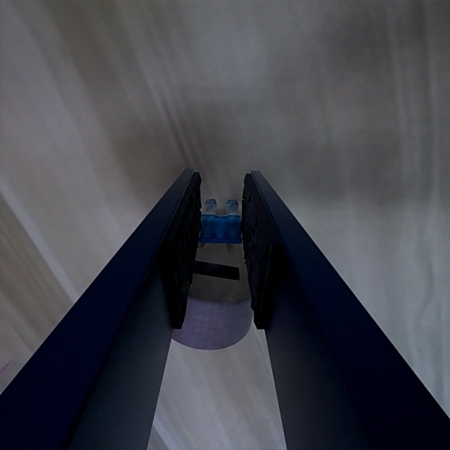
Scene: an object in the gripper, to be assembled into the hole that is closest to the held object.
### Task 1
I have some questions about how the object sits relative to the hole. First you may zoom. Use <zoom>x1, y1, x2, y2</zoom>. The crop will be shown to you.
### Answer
<zoom>160, 180, 300, 320</zoom>
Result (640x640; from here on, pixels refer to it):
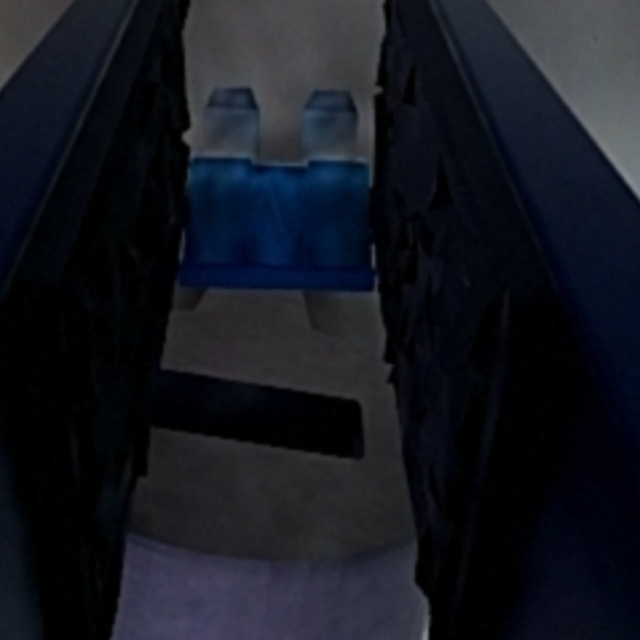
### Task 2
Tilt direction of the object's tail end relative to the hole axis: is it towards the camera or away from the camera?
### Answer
Away
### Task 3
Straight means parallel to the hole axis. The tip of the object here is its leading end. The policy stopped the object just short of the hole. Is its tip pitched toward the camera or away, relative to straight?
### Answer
Its tip is pitched toward the camera.
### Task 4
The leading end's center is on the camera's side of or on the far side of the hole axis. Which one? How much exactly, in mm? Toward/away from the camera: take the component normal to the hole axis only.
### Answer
Far side, 3.6 mm
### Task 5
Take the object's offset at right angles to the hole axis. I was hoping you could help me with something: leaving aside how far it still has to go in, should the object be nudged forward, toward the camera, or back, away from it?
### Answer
forward
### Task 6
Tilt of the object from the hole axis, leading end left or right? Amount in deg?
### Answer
Right, 8 degrees
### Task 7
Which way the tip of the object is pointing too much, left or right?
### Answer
It points too much to the right.
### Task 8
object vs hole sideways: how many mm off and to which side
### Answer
1.5 mm, right
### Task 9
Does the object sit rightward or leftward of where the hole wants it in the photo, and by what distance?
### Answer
Rightward, 1.5 mm
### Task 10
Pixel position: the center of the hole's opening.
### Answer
(238, 409)
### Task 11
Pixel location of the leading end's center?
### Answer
(276, 283)
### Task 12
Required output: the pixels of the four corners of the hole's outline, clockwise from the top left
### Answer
(124, 362), (361, 400), (365, 461), (101, 418)
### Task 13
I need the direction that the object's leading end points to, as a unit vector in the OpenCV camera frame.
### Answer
[-0.03, 0.99, 0.17]
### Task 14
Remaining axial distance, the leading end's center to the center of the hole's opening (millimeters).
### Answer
12.3 mm
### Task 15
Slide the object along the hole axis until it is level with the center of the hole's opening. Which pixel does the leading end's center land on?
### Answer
(257, 393)
